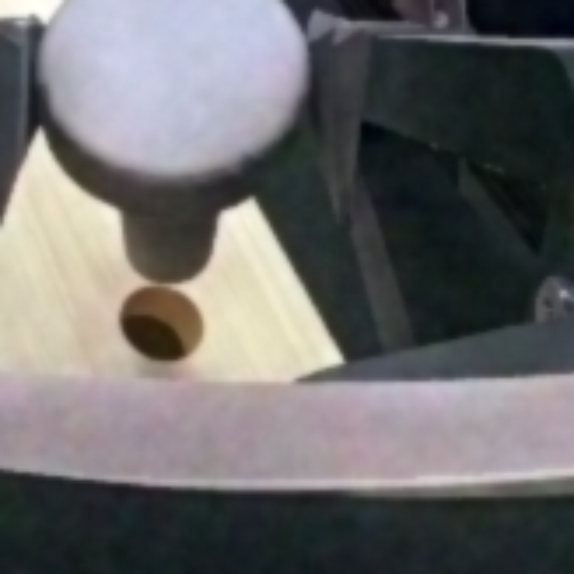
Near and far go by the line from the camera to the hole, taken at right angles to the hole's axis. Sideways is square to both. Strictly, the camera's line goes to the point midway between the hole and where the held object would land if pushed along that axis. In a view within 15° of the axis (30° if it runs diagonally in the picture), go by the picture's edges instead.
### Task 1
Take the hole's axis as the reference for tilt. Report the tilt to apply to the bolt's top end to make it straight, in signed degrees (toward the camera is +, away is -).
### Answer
-14°
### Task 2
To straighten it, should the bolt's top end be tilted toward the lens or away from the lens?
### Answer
Away from the lens, 14 degrees.
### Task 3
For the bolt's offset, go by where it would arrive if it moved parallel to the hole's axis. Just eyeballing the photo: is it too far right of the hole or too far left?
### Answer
It's too far left.
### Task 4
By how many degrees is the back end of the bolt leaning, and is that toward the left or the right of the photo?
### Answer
10°, toward the left.
